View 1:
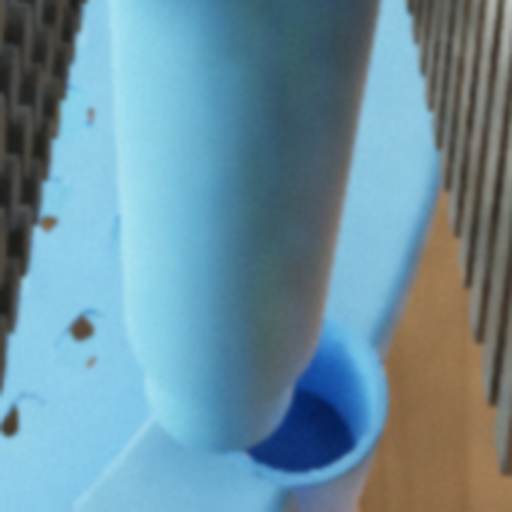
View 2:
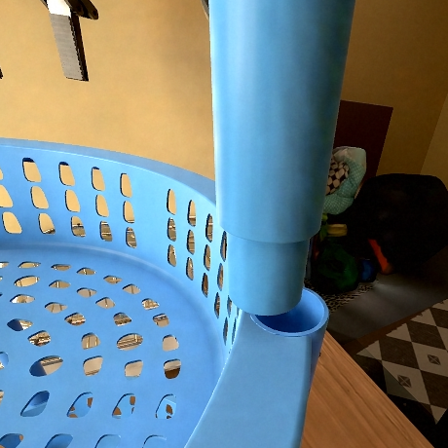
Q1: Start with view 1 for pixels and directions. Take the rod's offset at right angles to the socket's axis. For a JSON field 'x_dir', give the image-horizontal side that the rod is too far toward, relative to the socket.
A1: left
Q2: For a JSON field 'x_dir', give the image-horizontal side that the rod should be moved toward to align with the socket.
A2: right
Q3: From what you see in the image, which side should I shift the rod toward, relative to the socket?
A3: The right
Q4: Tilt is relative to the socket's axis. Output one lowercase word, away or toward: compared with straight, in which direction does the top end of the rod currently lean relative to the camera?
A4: away
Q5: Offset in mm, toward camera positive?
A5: 3.3 mm
